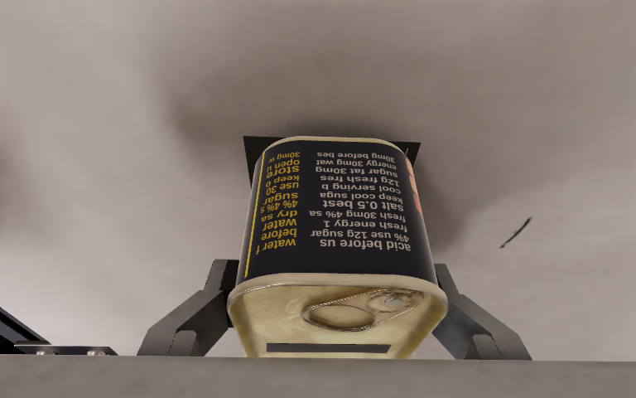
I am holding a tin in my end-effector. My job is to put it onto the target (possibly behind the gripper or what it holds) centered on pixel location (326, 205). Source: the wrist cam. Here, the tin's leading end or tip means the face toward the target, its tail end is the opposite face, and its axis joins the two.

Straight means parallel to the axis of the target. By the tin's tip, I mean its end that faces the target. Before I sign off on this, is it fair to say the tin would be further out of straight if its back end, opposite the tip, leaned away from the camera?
Yes
